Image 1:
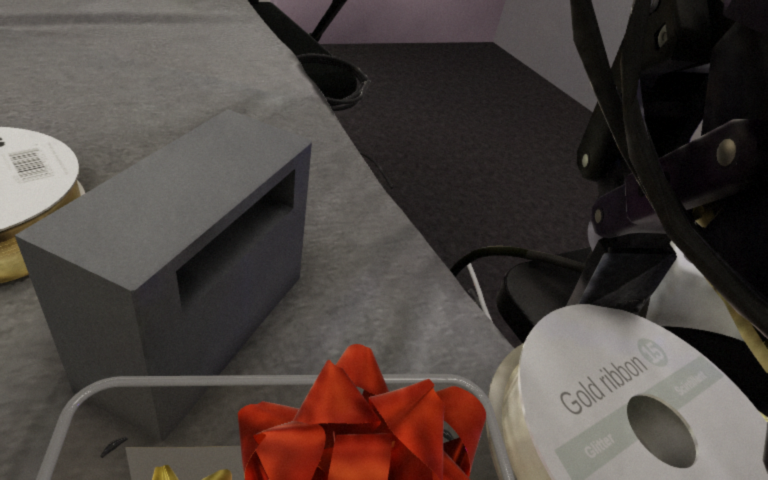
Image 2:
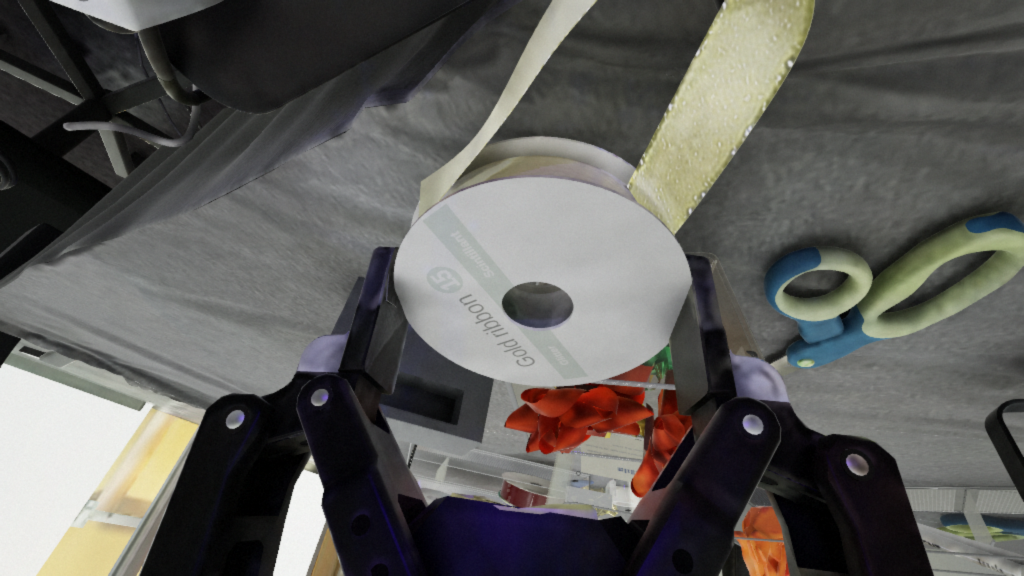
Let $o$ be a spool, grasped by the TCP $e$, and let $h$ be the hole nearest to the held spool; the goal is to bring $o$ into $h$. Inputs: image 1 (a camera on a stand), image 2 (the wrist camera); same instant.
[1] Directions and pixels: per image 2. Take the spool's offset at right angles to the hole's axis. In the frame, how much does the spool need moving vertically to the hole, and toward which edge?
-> 15.7 mm, toward the top edge

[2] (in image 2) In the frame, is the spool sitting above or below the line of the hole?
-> Below

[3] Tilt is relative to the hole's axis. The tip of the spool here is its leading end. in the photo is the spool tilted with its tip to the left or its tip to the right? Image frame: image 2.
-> right

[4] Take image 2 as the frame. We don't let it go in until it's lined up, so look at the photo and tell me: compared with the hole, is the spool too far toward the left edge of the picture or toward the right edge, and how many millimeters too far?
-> Toward the right edge, 21.8 mm

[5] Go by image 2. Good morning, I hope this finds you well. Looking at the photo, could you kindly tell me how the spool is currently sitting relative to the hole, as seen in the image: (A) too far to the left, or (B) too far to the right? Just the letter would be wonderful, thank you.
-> B

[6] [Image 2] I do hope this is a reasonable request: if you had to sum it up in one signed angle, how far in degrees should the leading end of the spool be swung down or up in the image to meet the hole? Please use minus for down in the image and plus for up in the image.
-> +10.9°

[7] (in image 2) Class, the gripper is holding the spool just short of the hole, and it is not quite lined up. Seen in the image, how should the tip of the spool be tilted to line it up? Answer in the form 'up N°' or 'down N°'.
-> up 10.9°
